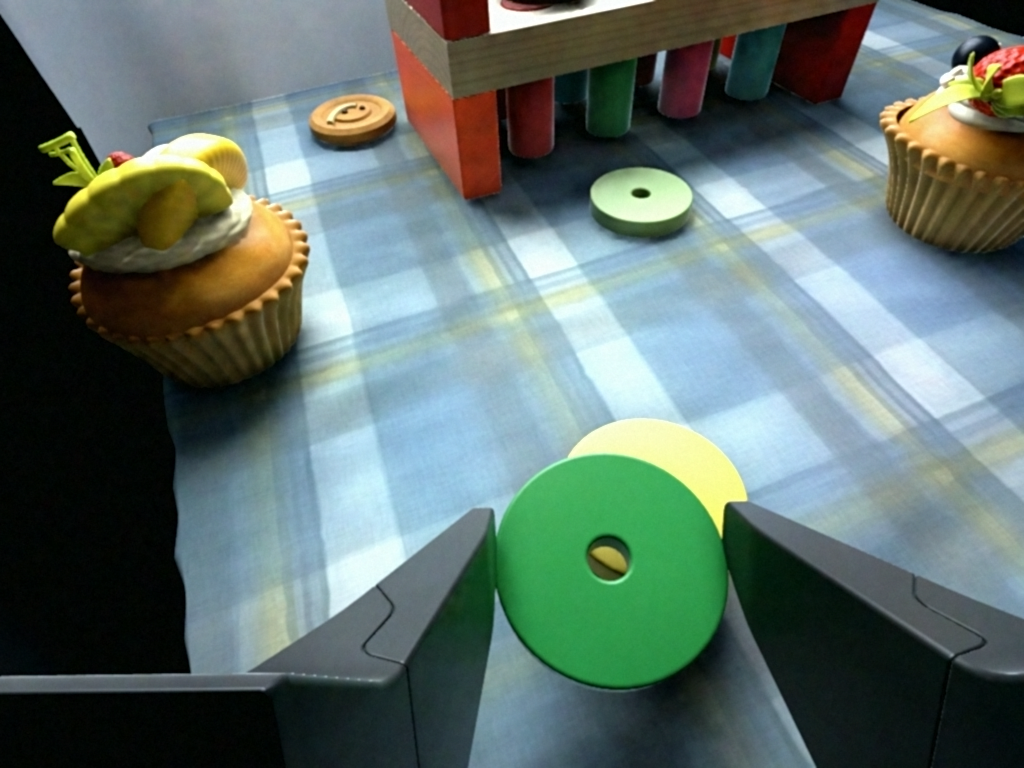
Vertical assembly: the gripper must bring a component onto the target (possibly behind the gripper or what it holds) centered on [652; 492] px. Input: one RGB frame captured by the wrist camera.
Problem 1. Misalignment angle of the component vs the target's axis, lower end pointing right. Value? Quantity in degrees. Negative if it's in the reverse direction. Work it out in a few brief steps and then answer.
Lower end at (605,568)
10 mm back along its center line: (610,555)
If it were straight, that would be at (609,545)
The difference has a component of 2.5 px right
At about 5.65 px/mm, that's 2.5 / 5.65 = 0.4 mm
Its rear end leans asin(0.4 / 10) = 2° that way, so its lower end points left
So: -2

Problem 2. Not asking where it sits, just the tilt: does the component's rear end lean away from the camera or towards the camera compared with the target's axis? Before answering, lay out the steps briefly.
Lower end at (605,568)
10 mm back along its center line: (610,555)
If it were straight, that would be at (609,545)
The difference has a component of 8.5 px towards the camera
At about 5.09 px/mm, that's 8.5 / 5.09 = 1.7 mm
Its rear end leans asin(1.7 / 10) = 10° that way, so its lower end points away from the camera
So: Towards

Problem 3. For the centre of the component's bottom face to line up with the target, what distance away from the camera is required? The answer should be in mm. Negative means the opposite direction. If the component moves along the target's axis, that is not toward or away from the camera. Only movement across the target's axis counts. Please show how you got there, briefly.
Lower end at (605,568), target at (652,492)
Gap along the axis ≈ 8.8 mm
Pushed straight on, it lands at (602,585)
Its miss has a component of 103.5 px towards the camera
Scale that way ≈ 4.14 px/mm
Offset = 103.5 / 4.14 = 25.0 mm
So: 25.0

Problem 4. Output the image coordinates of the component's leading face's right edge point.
(717,604)

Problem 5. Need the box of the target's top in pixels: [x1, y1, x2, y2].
[558, 418, 749, 583]

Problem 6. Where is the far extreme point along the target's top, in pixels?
(668,420)

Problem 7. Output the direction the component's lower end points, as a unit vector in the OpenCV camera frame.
[0.06, 0.51, 0.86]

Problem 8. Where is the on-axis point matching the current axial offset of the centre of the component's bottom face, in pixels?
(657,471)
